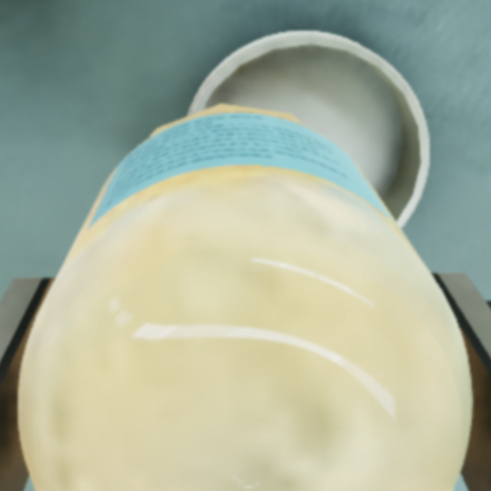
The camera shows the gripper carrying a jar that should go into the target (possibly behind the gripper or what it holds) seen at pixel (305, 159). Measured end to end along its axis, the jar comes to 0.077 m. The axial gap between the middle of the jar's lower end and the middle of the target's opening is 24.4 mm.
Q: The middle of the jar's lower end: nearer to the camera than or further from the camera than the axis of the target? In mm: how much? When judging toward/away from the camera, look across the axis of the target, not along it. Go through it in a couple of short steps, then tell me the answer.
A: Leading end at [235, 229], target at [305, 159]
Gap along the axis ≈ 24.4 mm
Pushed straight in, it lands at [234, 194]
Its miss has a component of 19.8 px further from the camera
Scale that way ≈ 3.41 px/mm
Offset = 19.8 / 3.41 = 5.8 mm
Answer: 5.8 mm further
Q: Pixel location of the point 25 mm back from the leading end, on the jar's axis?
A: [238, 278]
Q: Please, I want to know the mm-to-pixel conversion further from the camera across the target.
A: 3.4
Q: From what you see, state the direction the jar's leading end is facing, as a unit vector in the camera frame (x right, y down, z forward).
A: [-0.02, -0.21, 0.98]
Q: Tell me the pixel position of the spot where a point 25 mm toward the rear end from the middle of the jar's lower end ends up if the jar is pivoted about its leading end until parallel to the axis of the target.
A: [237, 277]
